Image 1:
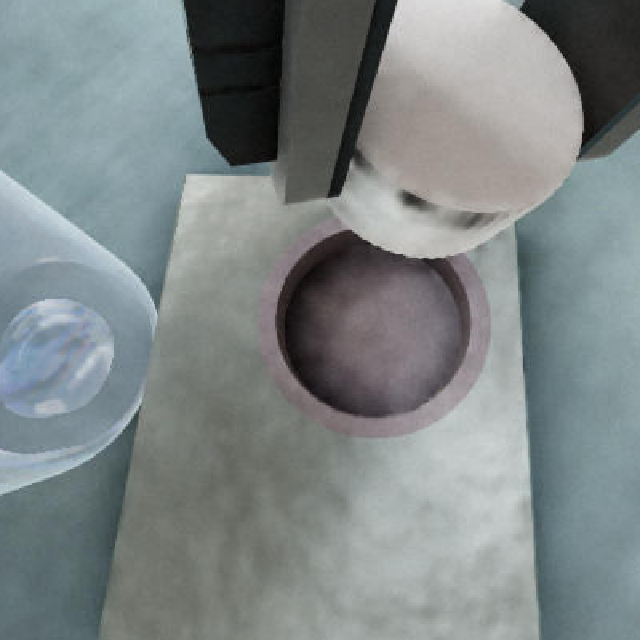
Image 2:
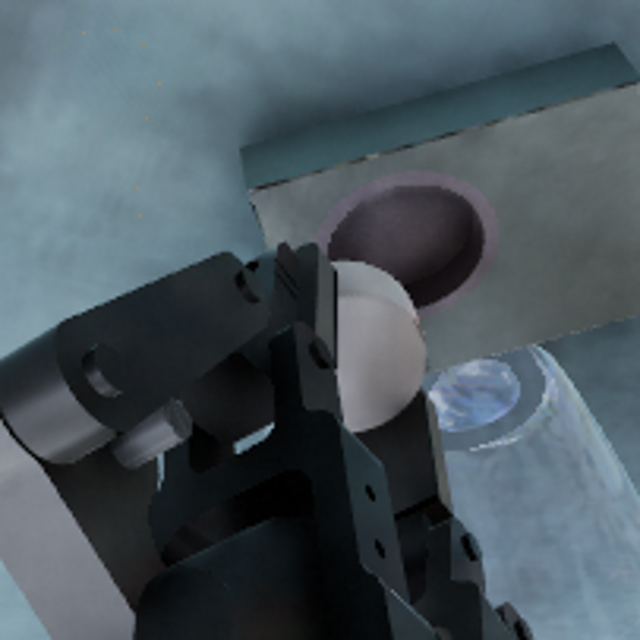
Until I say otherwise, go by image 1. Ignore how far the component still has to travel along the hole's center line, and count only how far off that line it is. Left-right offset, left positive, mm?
-3.3 mm
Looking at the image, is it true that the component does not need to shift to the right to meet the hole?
Yes
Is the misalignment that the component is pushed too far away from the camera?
Yes
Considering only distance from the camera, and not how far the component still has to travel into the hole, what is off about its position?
It is too far from the camera
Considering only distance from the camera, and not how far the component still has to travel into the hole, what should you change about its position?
Move it closer to the camera
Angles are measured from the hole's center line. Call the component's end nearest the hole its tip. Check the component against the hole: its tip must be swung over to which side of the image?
Right
